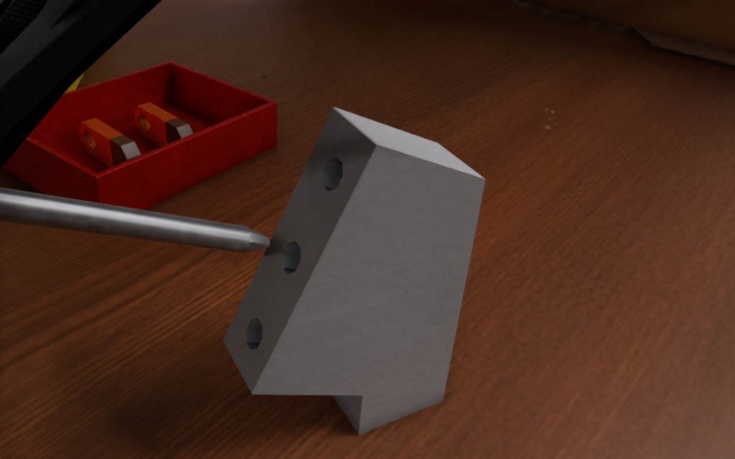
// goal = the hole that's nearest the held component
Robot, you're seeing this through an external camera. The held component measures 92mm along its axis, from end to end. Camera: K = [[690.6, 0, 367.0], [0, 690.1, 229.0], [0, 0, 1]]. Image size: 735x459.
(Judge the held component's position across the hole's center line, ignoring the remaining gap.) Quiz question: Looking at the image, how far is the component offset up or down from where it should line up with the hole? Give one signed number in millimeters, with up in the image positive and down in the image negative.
+2.7 mm
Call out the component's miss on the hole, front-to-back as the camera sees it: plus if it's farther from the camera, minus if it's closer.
-7.1 mm
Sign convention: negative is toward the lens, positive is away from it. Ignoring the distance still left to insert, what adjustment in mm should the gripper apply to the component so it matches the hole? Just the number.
7.1
